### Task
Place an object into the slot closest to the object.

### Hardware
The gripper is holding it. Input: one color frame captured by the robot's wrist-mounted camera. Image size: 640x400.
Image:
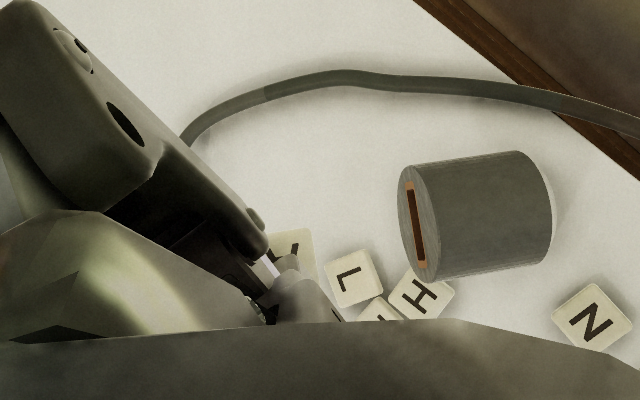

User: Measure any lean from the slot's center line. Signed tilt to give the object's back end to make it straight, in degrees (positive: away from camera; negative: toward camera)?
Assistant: +14°
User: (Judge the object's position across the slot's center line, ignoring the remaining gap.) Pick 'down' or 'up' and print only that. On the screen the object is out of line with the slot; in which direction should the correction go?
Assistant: up
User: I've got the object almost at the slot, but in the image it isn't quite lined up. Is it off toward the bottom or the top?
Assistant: bottom
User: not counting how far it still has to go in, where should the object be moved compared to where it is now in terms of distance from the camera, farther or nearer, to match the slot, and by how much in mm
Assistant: farther, 7.0 mm
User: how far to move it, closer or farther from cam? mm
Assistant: farther, 7.0 mm
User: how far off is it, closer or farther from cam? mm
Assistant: closer, 7.0 mm
